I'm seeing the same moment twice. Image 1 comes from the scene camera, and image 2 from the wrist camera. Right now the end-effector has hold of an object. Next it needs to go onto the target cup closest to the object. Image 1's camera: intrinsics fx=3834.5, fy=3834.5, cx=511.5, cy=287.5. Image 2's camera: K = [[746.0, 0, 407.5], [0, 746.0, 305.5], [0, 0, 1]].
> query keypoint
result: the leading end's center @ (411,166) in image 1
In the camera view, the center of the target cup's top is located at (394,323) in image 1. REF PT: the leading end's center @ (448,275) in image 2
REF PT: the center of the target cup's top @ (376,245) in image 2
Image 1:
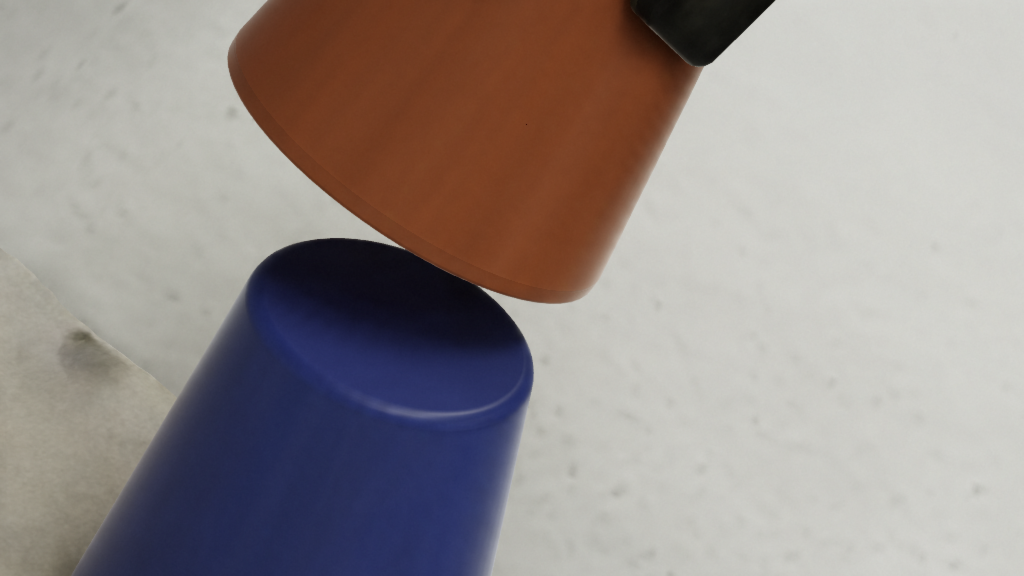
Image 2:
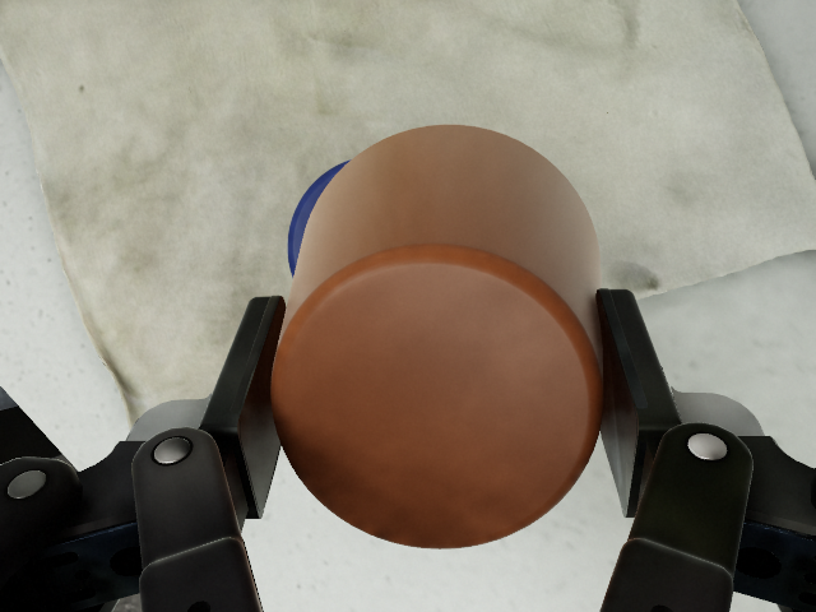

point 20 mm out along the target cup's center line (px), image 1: (429,233)
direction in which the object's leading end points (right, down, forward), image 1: [-0.55, 0.77, 0.33]
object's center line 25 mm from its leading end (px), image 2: (445,304)
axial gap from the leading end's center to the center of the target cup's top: 18 mm
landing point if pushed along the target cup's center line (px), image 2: (449,277)
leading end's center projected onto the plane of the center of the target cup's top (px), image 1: (380,247)
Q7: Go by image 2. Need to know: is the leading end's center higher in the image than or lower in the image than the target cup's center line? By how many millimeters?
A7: 9 mm lower
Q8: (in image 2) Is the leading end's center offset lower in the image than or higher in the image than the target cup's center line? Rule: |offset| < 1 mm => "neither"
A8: lower
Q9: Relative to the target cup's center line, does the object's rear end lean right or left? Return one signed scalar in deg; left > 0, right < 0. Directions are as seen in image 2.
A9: 0.3
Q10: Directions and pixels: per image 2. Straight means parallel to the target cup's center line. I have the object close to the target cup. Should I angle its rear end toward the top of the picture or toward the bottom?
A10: Top
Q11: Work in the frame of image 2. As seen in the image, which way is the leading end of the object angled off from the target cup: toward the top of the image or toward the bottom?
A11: top
